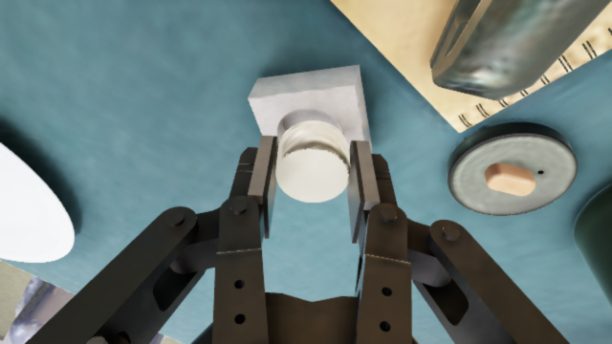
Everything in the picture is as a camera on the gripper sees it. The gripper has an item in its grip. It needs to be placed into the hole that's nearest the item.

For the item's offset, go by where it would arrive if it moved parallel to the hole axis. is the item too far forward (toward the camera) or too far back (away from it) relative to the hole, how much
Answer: too far forward, 8.7 mm

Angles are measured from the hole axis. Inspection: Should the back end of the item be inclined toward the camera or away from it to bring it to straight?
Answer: The back end should be inclined 5° away from the camera.

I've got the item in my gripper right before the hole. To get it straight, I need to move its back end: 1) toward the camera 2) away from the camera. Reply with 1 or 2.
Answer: 2

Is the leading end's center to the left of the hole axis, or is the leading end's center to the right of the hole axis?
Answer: right

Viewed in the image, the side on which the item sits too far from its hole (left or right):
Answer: Right

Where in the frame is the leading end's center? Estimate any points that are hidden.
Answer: x=313, y=149

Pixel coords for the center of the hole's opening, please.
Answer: x=310, y=137

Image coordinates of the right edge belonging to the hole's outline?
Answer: x=343, y=146

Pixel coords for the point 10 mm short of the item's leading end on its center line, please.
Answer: x=313, y=163

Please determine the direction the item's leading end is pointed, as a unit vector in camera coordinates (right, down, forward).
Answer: [0.02, -0.65, 0.76]

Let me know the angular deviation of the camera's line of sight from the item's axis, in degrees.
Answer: 37°

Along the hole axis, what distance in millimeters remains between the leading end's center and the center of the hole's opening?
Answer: 17.5 mm

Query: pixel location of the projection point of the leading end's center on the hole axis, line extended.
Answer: x=303, y=161

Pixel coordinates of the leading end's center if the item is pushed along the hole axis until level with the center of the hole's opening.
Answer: x=319, y=125

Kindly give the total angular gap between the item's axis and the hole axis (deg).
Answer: 10°
